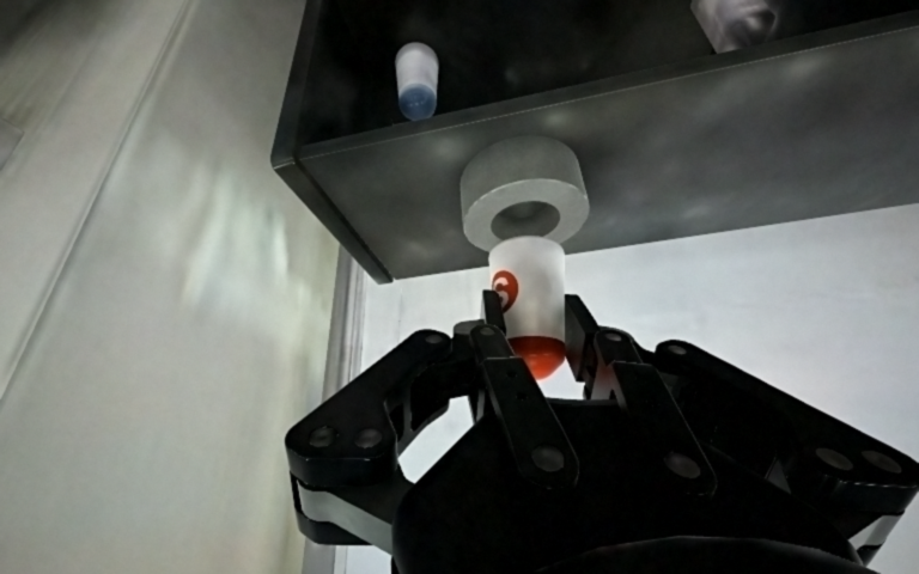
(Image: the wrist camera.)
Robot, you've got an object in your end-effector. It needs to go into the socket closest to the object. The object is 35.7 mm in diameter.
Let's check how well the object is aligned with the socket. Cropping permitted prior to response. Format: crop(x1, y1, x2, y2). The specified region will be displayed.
crop(360, 150, 650, 440)
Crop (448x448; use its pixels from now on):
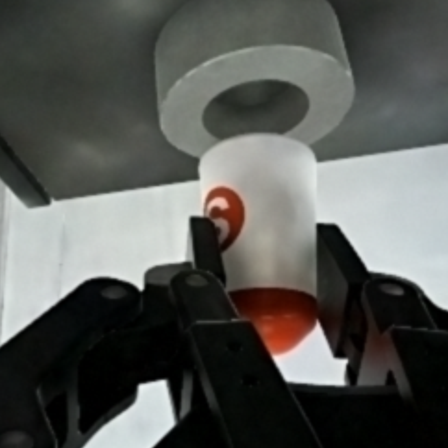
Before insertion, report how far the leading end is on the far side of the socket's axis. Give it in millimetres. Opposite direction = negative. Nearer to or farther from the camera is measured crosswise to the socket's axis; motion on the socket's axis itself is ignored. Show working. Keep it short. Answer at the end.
Leading end at (256, 161), socket at (255, 113)
Gap along the axis ≈ 23.7 mm
Pushed straight in, it lands at (246, 100)
Its miss has a component of 15.0 px nearer to the camera
Scale that way ≈ 1.73 px/mm
Offset = 15.0 / 1.73 = 8.7 mm
=> -8.7
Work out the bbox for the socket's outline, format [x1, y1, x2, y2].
[201, 79, 309, 142]
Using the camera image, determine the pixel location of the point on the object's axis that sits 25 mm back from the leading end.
(259, 234)
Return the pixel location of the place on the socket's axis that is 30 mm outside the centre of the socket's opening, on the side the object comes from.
(267, 190)
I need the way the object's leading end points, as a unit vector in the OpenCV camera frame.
[0.03, -0.90, 0.43]
